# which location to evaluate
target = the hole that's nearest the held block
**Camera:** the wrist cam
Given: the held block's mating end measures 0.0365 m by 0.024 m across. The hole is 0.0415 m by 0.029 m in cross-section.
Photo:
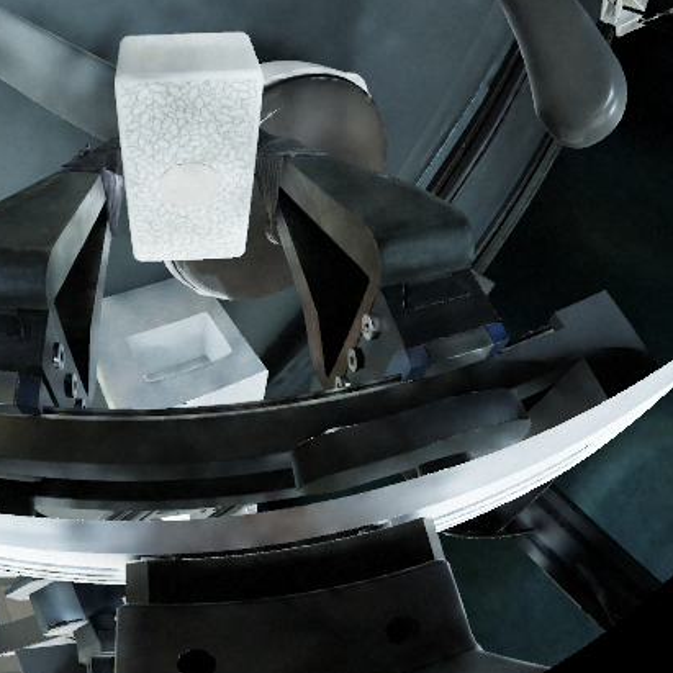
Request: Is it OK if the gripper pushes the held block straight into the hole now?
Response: Not yet. Tilt the held block's back end 9 deg away from the camera, pivoting on its leading end. Turn it 21 deg counterclockwise, as seen from its back end. Shift the held block 5.9 mm left and 8.5 mm away from the camera. Then push it straight in.
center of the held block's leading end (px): (188, 235)
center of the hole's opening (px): (178, 346)
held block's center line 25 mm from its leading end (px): (187, 183)
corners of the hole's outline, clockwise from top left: (125, 337), (206, 311), (234, 353), (147, 384)
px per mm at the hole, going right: 2.2
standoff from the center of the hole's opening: 76.5 mm
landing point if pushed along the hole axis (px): (192, 360)
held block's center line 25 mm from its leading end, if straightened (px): (186, 175)
